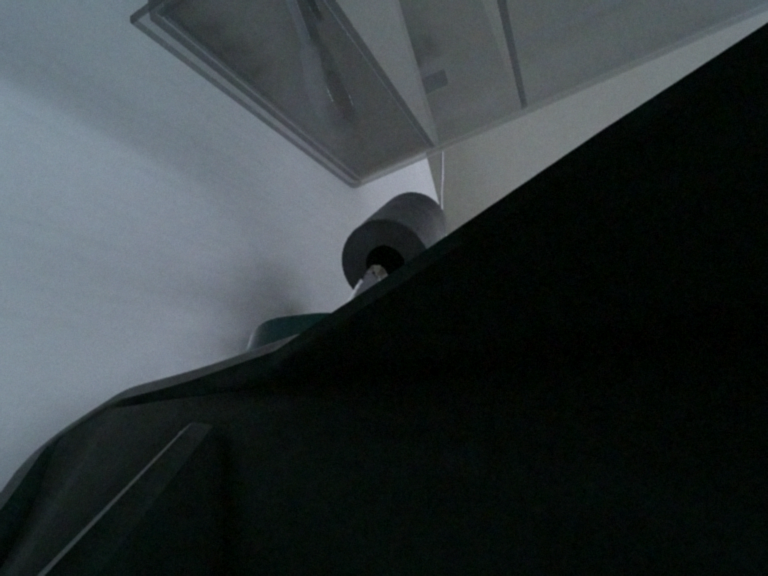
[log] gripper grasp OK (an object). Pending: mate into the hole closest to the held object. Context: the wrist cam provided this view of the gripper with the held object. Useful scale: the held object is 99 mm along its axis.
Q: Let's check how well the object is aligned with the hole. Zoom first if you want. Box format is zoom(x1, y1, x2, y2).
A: zoom(330, 200, 430, 300)
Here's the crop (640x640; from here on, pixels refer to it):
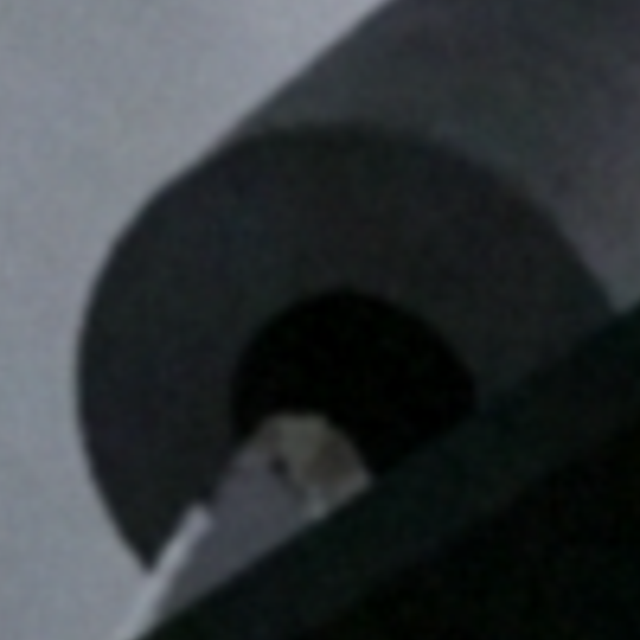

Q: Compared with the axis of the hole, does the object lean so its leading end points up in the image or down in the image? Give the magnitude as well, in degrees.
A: up, 9°

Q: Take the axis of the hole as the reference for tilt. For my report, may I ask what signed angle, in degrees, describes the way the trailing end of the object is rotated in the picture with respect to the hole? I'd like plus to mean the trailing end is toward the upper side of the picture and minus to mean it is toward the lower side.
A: -9°

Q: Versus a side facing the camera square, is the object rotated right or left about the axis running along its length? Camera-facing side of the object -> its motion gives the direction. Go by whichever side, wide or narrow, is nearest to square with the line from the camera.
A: right
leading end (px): (319, 440)
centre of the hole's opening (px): (351, 416)
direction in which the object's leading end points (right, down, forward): [0.24, -0.50, 0.83]
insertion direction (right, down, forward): [0.23, -0.36, 0.90]
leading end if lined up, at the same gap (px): (327, 449)
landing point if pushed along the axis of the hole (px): (343, 407)
